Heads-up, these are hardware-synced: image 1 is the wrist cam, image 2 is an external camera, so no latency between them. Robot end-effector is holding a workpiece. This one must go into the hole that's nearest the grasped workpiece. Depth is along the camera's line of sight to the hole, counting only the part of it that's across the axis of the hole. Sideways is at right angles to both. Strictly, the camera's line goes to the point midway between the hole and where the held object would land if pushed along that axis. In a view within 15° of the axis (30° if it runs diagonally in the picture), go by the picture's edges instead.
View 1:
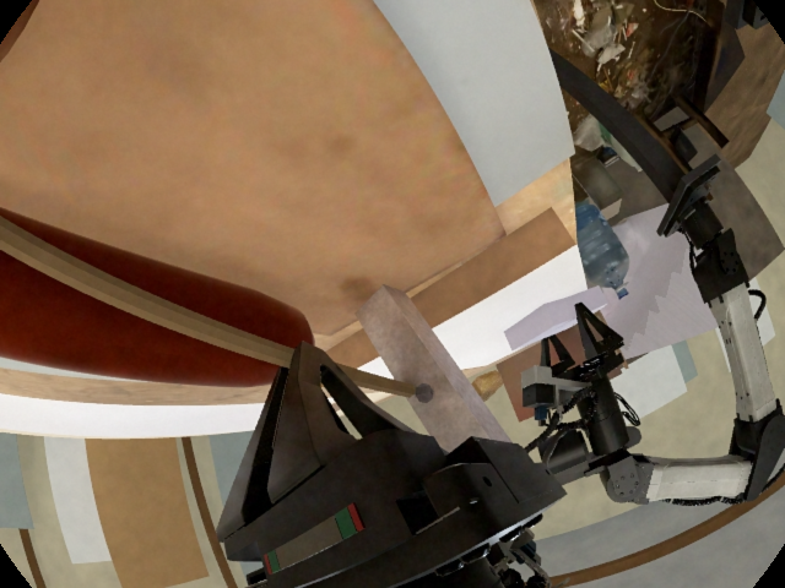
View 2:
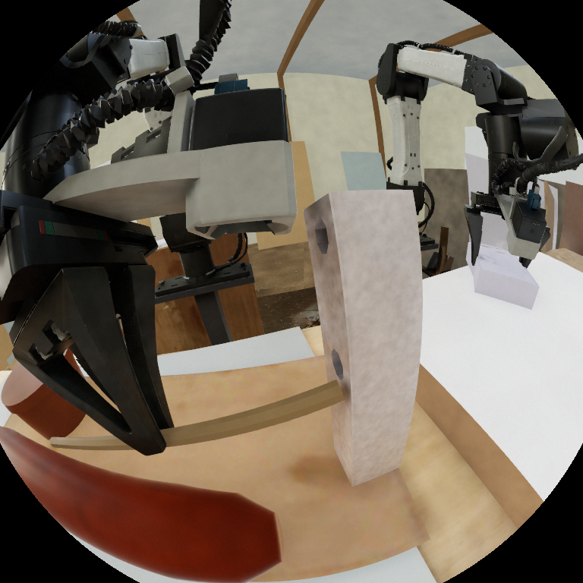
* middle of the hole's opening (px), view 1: [424, 393]
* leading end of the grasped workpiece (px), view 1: [409, 390]
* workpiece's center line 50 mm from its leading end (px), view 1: [356, 377]
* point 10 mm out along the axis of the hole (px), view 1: [416, 394]
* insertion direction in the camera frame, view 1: [0.54, 0.17, 0.82]
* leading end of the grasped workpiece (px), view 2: [340, 390]
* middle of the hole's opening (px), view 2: [337, 364]
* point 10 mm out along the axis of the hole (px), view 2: [312, 371]
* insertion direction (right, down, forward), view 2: [0.97, -0.20, 0.14]
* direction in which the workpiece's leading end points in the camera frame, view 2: [0.93, -0.37, 0.01]
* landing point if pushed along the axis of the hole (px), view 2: [345, 388]
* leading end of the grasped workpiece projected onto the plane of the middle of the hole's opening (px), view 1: [410, 390]
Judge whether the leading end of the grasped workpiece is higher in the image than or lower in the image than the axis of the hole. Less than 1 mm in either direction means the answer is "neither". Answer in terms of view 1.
higher
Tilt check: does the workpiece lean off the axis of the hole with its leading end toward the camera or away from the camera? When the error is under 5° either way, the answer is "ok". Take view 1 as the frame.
ok
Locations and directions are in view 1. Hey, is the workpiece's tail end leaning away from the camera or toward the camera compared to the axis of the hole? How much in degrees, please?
away, 0.6°
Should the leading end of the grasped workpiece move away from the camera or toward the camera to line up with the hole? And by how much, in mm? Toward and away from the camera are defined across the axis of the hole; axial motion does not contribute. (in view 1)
toward, 9.4 mm
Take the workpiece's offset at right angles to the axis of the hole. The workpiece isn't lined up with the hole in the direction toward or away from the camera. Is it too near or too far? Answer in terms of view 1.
Too far
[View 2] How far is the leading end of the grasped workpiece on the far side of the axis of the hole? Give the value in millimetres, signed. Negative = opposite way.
-1.5
